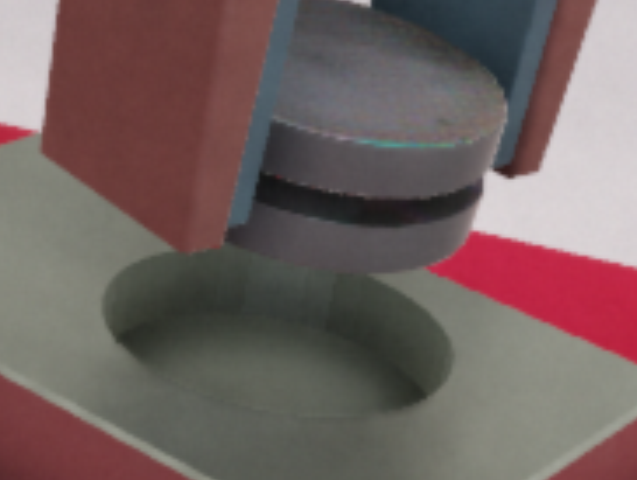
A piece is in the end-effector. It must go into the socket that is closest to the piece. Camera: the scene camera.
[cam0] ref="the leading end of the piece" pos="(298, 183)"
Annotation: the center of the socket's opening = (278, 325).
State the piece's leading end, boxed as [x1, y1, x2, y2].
[126, 101, 469, 276]
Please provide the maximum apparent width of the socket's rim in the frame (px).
357
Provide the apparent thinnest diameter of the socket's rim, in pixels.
159
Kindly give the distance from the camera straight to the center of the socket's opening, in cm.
20.6 cm
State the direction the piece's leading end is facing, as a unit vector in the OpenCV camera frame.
[-0.22, 0.88, 0.43]
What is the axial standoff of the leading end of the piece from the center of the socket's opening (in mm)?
15
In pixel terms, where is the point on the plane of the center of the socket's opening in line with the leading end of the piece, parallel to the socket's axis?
(273, 322)
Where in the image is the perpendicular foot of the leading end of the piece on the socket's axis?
(303, 185)
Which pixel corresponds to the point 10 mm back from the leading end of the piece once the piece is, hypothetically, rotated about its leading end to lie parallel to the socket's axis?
(316, 84)
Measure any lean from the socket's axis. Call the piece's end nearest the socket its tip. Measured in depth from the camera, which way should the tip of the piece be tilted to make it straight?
Toward the camera
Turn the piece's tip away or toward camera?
toward
